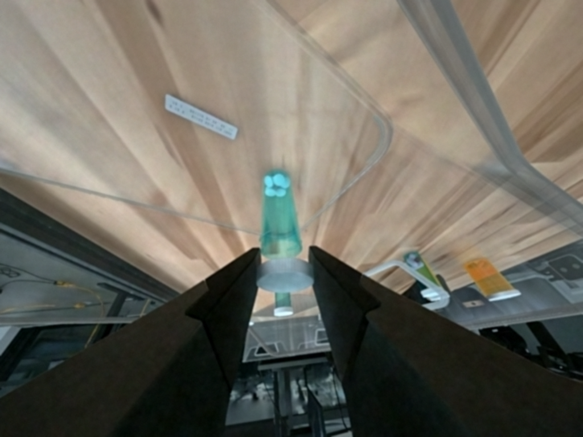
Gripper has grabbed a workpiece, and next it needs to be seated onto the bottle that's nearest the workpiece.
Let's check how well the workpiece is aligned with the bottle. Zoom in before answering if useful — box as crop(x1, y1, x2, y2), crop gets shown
crop(250, 200, 350, 300)
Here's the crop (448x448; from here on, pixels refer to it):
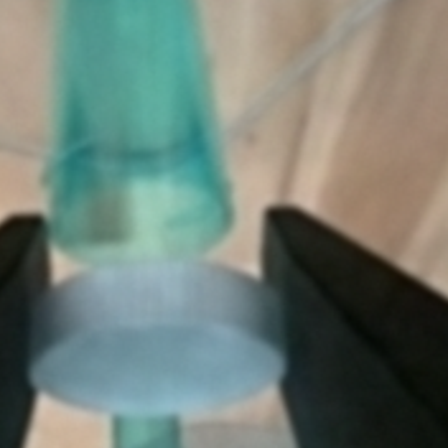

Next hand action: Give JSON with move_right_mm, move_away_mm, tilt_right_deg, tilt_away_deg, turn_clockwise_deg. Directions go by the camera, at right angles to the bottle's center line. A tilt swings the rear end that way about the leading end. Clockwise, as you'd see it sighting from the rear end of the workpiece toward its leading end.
{"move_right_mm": -1.0, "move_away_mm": 4.8, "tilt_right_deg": 3, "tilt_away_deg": 2, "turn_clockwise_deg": 0}

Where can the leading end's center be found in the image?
[157, 314]

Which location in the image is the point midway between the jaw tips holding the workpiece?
[155, 227]

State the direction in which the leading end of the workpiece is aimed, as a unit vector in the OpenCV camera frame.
[-0.04, -0.76, 0.65]

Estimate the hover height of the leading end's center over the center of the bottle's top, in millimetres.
13 mm

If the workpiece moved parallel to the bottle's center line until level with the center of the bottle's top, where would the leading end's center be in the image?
[149, 209]
